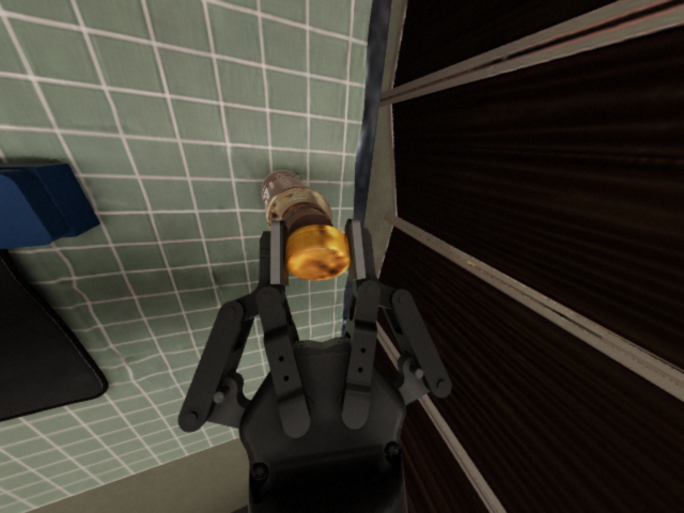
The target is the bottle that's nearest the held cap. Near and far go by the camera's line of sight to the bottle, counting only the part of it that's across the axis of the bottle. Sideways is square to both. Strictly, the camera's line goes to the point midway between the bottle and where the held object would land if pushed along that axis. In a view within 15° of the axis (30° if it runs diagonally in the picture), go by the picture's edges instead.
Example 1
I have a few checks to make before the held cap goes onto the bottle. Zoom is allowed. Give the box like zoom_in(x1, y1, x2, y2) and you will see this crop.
zoom_in(270, 190, 380, 300)
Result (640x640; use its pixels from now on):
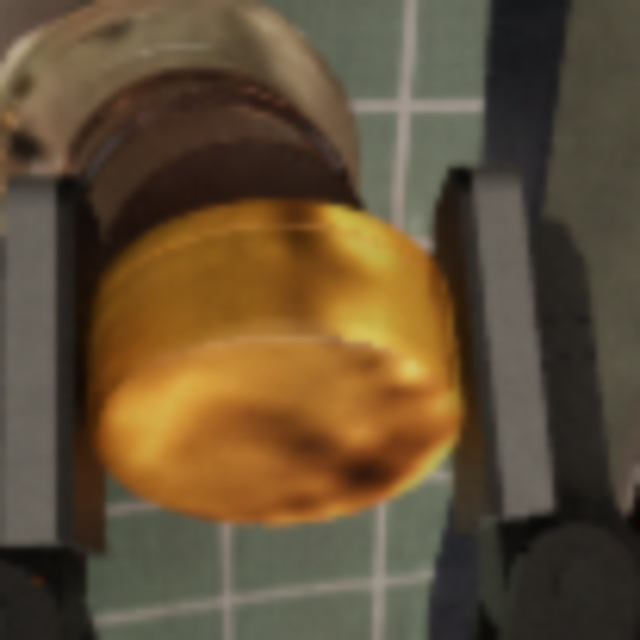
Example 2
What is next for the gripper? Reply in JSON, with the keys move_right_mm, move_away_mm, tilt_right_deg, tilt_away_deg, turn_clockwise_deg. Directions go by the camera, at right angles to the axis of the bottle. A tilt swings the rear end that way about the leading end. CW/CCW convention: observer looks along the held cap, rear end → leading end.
{"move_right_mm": -0.7, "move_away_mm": 0.0, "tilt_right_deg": 22, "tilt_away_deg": -22, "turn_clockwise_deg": 0}
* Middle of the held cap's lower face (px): (274, 319)
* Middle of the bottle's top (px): (243, 279)
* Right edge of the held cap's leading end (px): (445, 279)
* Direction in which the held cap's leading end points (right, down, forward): [-0.11, -0.83, 0.55]
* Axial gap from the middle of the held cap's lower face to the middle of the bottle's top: 13 mm
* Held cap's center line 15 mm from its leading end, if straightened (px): (309, 378)
